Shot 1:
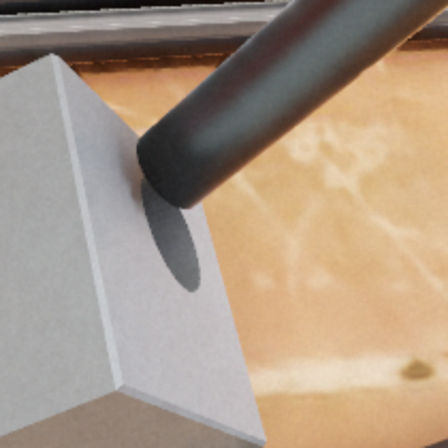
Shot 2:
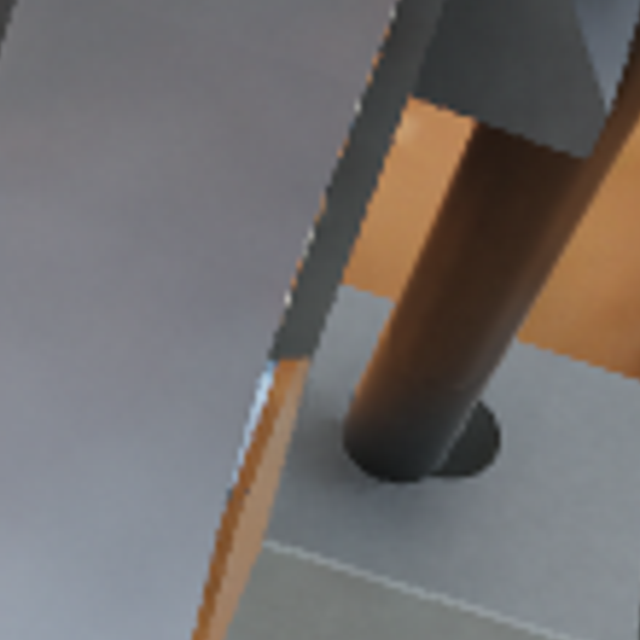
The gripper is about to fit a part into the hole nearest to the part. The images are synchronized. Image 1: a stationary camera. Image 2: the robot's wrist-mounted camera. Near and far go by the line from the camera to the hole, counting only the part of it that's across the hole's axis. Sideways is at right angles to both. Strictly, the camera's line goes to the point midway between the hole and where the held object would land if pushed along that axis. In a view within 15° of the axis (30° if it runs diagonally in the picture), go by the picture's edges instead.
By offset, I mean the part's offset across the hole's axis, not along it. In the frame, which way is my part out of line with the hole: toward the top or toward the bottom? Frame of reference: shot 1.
top
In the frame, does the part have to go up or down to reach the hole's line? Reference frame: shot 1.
It has to go down in the frame.
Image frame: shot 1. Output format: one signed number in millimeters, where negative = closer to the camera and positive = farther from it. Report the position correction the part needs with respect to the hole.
4.9
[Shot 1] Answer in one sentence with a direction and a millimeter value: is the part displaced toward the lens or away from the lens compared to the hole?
It is displaced 4.9 mm toward the lens.
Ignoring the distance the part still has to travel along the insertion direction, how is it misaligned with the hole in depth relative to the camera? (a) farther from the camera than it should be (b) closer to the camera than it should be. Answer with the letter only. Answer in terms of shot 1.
b
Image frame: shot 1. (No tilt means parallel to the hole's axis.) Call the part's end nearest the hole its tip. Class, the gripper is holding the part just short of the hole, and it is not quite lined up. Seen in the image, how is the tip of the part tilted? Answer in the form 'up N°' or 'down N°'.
down 13.1°
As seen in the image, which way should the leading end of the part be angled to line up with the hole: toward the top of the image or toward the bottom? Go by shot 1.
top
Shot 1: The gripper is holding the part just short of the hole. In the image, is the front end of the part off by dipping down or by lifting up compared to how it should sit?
down
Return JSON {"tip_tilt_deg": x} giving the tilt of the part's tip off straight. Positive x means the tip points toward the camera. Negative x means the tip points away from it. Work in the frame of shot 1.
{"tip_tilt_deg": -17.8}
